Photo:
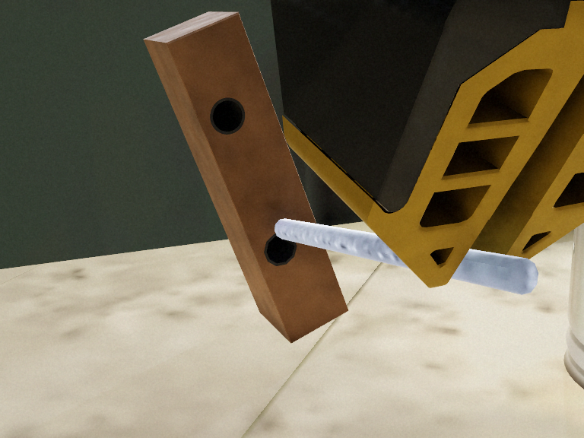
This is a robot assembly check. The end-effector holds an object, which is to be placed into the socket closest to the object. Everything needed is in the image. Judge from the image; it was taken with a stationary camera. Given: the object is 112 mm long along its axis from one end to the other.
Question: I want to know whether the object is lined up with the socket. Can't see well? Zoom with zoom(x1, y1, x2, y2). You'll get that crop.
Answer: zoom(250, 170, 380, 300)
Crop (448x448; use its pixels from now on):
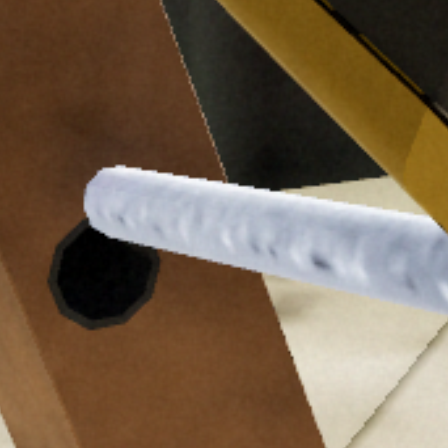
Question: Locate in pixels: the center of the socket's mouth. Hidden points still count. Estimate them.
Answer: x=104, y=271
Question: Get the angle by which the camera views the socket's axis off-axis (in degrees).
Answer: 28
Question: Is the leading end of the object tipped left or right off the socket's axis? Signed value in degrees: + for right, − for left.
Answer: 0
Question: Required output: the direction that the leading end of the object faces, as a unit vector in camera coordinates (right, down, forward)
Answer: [-0.38, -0.06, 0.92]
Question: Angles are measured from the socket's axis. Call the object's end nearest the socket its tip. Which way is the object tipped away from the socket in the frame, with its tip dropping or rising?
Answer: dropping
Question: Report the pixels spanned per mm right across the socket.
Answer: 10.2
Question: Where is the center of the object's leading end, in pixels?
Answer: x=113, y=201
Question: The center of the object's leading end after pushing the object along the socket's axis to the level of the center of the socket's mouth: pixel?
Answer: x=99, y=192
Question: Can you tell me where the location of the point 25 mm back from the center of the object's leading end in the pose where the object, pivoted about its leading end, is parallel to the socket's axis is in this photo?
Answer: x=233, y=281
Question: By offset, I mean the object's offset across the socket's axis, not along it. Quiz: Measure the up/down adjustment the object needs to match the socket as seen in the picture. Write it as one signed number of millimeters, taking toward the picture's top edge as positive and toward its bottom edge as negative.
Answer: -7.6 mm
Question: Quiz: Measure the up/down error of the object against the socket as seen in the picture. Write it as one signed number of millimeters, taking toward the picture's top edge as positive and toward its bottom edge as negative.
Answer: +7.6 mm
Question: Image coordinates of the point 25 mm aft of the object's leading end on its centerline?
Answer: x=229, y=224
